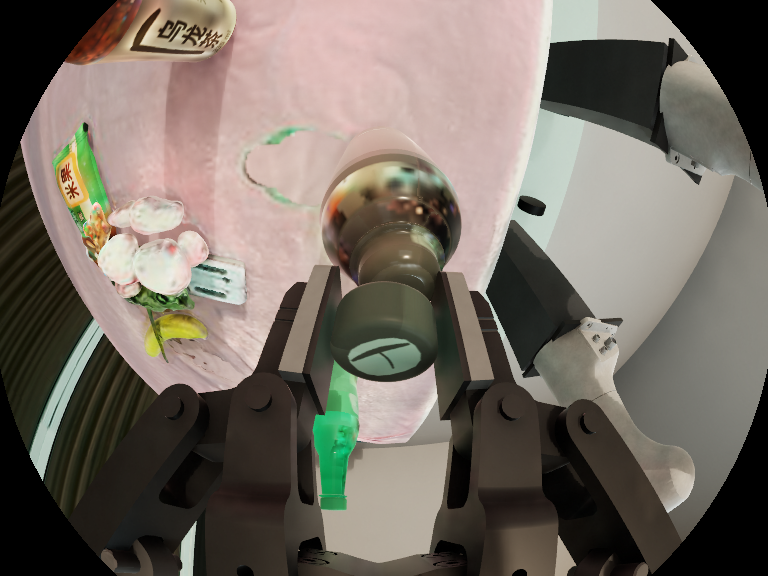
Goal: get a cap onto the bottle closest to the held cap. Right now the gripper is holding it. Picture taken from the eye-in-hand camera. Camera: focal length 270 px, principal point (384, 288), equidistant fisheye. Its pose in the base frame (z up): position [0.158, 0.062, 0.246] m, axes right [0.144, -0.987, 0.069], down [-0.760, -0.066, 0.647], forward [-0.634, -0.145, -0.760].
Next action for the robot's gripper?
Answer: Tilt the cap's back end 5° to the right, pivoting on its leading end. Move the cap 5.7 mm to the right and 4.7 mm nearer to the camera. Then slide it straight on.
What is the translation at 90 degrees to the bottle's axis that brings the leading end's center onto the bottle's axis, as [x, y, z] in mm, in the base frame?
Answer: [6.1, -4.3, 0.0]
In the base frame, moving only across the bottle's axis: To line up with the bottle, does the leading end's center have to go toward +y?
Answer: No
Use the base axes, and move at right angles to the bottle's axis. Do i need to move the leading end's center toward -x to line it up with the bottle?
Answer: No
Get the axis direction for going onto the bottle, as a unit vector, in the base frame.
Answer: [0.00, 0.00, -1.00]
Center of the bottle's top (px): (402, 292)
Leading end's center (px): (386, 316)
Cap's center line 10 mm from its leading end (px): (385, 342)
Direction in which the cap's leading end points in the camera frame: [0.02, -0.66, 0.75]
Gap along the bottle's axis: 4.0 mm
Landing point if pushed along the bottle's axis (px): (385, 306)
